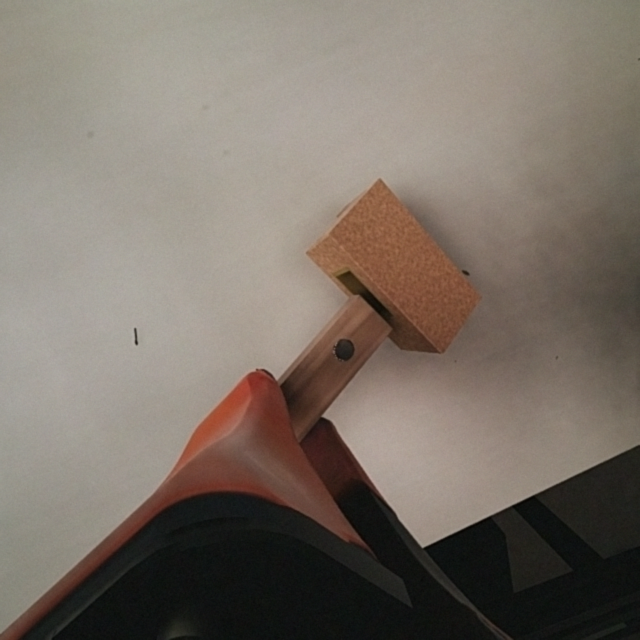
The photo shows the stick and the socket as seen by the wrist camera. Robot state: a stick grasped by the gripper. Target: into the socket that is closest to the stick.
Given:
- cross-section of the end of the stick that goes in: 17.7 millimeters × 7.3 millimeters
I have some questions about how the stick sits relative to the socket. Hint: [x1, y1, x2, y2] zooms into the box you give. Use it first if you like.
[260, 220, 460, 420]
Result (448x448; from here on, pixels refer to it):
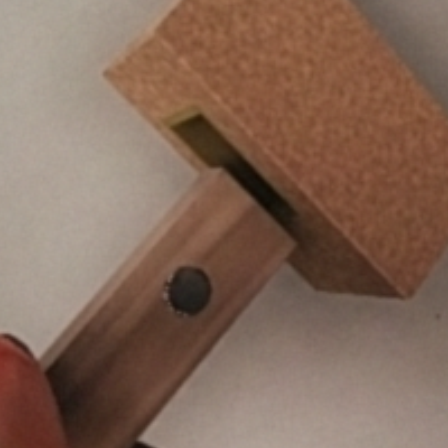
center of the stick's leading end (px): (251, 205)
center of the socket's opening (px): (232, 170)
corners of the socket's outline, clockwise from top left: (169, 127), (200, 113), (300, 216), (260, 219)
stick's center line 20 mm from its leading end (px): (170, 300)
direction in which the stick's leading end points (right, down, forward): [0.65, -0.74, 0.17]
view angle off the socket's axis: 66.8°
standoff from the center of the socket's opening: 1.9 mm
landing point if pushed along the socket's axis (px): (258, 196)
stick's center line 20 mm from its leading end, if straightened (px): (175, 302)

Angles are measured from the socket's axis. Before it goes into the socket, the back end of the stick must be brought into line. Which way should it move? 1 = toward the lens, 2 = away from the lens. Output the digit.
1

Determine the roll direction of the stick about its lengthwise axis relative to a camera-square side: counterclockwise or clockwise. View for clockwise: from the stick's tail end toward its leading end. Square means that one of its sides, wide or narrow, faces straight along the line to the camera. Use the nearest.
clockwise

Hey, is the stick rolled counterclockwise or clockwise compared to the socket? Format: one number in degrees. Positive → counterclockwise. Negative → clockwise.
0.0

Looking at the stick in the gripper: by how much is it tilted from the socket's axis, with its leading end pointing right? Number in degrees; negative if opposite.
1.7

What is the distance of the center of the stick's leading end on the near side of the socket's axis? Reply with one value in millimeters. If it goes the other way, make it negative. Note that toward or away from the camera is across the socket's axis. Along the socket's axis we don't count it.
-2.0
